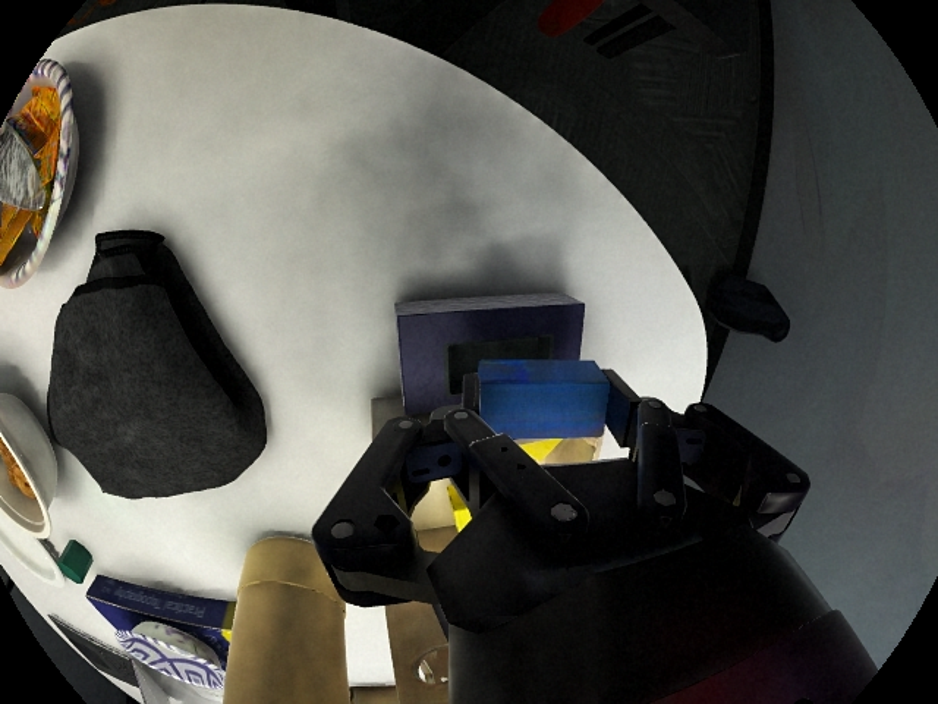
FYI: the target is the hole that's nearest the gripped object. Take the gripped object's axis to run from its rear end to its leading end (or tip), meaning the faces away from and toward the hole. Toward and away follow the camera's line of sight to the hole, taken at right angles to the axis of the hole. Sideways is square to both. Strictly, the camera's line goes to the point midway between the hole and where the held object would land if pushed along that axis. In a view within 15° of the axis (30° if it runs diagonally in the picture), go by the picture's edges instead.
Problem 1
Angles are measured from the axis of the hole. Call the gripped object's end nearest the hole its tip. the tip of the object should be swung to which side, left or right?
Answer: left
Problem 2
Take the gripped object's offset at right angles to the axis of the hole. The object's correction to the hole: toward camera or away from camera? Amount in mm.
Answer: Toward camera, 8 mm.
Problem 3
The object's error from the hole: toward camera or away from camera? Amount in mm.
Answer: Away from camera, 8 mm.
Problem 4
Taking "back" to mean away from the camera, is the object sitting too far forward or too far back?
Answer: too far back
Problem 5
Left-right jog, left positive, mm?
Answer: 7 mm
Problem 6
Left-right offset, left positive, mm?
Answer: -7 mm
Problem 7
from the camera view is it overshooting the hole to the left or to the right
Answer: to the right
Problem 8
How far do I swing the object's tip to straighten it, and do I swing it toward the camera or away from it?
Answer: 13°, toward the camera
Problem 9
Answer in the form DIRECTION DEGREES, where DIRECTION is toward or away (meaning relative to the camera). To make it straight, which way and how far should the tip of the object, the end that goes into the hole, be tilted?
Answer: toward 13
